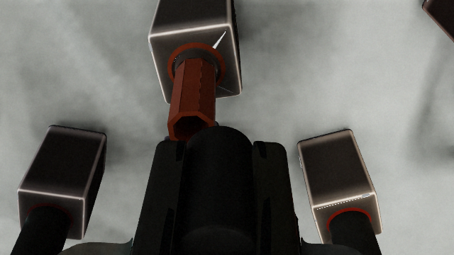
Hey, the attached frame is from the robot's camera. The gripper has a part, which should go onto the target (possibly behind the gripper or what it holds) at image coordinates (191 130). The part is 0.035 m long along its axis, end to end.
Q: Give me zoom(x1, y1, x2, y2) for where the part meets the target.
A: zoom(130, 55, 330, 255)
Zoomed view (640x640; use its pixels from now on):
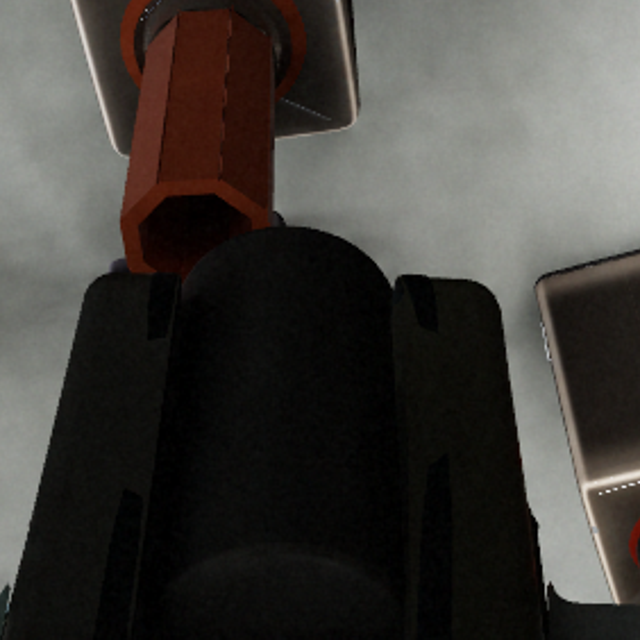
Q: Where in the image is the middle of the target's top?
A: (196, 240)
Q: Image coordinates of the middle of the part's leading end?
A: (286, 321)
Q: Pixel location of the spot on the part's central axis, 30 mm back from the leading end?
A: (284, 605)
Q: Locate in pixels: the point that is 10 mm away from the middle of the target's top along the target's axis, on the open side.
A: (189, 320)
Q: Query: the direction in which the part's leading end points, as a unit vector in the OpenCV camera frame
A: [-0.01, -0.49, 0.87]
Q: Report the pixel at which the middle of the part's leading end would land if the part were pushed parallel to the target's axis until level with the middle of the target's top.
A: (286, 241)
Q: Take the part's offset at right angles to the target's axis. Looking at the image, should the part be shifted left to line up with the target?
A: Yes
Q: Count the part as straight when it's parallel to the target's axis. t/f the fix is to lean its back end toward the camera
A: false
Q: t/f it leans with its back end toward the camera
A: true
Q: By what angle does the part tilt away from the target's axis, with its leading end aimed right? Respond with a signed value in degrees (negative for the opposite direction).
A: 1
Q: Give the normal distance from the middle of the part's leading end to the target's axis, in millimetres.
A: 7.3 mm
